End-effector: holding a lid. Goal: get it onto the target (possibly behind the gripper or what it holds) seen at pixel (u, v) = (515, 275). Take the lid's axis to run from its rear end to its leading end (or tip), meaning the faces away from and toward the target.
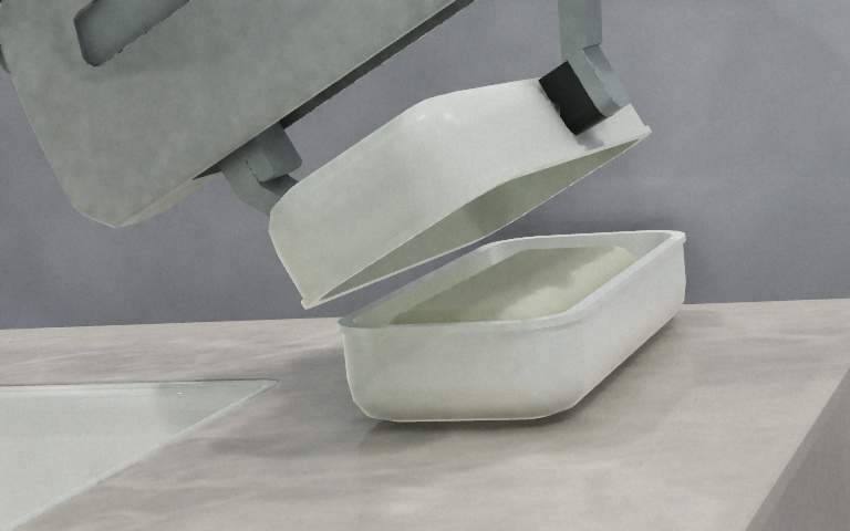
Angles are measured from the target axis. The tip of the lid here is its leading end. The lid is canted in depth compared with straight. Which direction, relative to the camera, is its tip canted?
Toward the camera
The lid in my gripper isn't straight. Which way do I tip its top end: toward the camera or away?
Toward the camera.
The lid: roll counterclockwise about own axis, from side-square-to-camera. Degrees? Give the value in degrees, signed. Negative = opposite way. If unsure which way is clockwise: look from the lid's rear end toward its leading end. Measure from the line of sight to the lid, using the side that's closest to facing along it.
-19
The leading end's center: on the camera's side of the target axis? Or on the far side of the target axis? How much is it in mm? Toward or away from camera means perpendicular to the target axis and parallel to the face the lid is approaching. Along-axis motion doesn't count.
Camera's side, 17 mm
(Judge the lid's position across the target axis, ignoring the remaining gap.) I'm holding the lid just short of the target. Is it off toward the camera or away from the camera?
It's off toward the camera.
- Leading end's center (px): (495, 212)
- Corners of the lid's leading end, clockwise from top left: (283, 318), (504, 177), (663, 127), (488, 237)
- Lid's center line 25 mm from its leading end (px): (447, 133)
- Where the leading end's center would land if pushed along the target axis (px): (501, 285)
